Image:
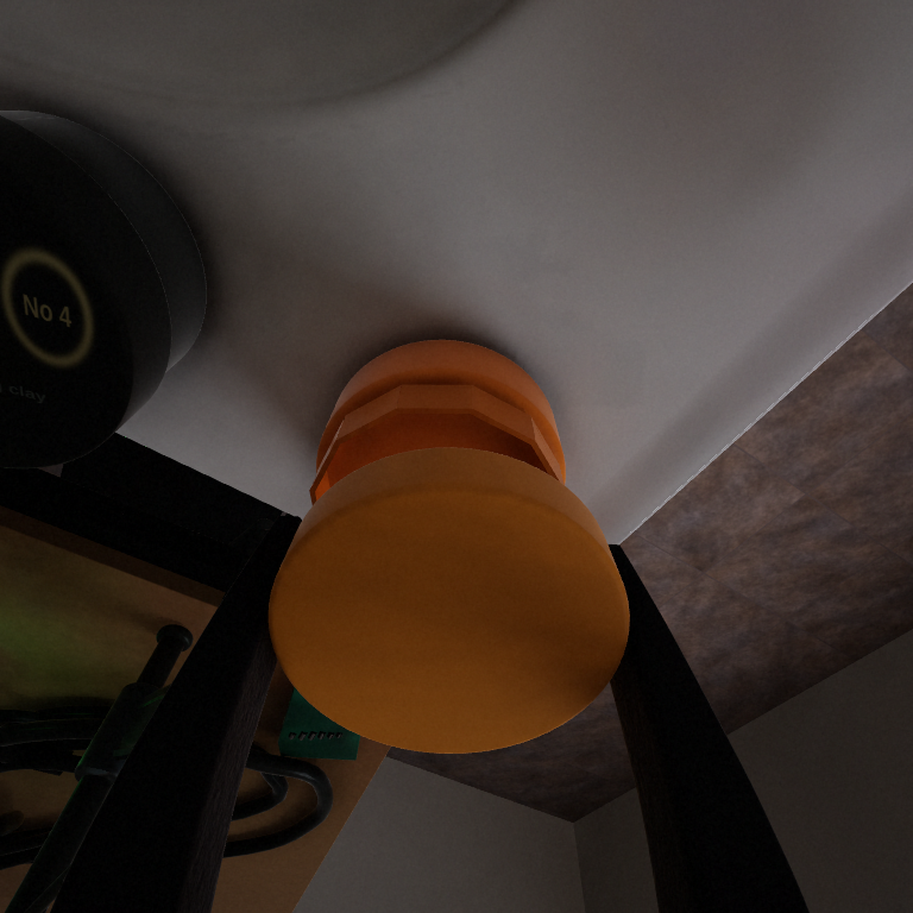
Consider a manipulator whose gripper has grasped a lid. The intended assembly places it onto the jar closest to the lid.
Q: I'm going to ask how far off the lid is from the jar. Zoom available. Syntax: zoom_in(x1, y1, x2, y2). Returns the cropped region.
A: zoom_in(240, 280, 800, 840)
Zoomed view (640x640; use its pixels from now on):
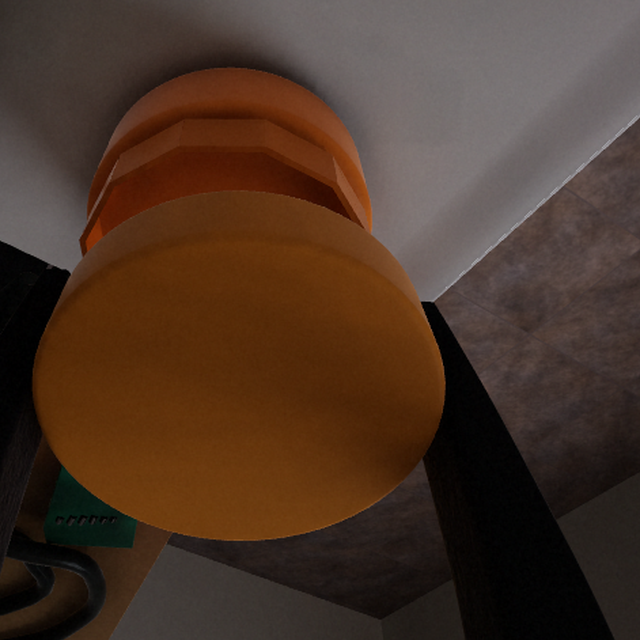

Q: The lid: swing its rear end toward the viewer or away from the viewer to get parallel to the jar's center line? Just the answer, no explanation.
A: away

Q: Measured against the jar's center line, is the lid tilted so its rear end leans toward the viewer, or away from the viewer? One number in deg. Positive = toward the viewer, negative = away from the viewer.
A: 6

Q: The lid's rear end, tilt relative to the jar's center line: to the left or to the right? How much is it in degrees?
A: right, 1°

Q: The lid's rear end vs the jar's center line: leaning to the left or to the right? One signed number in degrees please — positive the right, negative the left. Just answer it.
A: 1

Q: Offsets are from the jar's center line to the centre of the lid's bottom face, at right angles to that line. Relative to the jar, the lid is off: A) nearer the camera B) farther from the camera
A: B

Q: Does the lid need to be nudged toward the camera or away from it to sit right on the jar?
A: Toward it

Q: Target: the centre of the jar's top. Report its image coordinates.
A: (225, 271)

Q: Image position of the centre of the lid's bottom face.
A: (239, 351)

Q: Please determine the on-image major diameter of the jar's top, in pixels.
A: 292 px

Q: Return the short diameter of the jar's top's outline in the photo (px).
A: 224 px

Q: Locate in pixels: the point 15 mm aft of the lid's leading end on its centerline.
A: (238, 407)

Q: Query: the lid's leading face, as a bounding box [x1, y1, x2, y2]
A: [56, 188, 424, 476]

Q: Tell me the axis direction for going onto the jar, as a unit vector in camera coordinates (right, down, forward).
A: [0.03, -0.55, 0.83]

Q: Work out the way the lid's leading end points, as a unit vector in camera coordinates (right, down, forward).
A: [0.01, -0.46, 0.89]

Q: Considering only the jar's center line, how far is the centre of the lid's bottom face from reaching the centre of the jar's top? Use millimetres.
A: 21.4 mm

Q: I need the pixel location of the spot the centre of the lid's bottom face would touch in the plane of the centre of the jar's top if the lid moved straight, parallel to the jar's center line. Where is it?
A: (243, 281)
